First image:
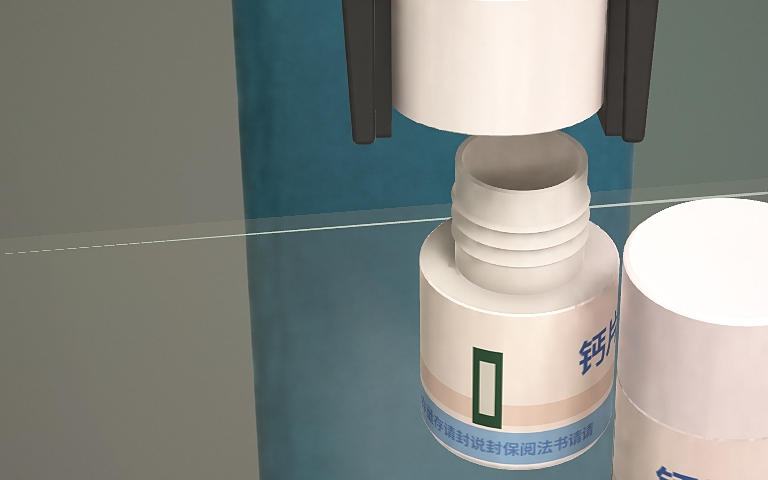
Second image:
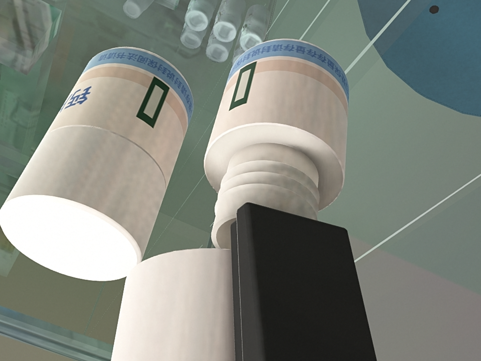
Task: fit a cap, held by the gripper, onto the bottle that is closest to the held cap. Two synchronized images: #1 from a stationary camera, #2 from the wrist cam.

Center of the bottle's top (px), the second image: (260, 243)
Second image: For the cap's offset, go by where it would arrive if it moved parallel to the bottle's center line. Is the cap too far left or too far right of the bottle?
left
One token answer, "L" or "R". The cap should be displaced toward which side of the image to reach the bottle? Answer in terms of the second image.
R
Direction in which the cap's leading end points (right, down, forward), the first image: [0.00, 0.91, 0.42]
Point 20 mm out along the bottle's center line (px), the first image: (523, 69)
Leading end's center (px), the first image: (495, 96)
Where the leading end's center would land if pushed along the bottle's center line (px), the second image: (237, 215)
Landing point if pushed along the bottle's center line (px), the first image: (494, 189)
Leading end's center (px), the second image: (220, 291)
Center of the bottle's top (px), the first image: (521, 158)
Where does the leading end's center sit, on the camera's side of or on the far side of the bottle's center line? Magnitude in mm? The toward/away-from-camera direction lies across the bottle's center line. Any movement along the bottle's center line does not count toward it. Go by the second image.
Camera's side, 10 mm
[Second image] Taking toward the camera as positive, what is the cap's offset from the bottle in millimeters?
10 mm
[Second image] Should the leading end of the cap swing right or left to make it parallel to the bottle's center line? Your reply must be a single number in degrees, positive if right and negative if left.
8
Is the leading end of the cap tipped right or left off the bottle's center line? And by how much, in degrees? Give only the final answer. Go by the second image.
Left, 8°
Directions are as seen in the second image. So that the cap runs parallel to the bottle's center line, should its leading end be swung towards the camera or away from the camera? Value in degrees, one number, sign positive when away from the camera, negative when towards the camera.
5
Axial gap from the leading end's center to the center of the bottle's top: 21 mm
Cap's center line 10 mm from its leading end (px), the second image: (217, 337)
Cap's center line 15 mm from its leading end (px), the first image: (497, 20)
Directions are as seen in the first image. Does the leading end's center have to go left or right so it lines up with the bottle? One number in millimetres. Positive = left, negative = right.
-5
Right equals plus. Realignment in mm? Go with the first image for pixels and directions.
5 mm
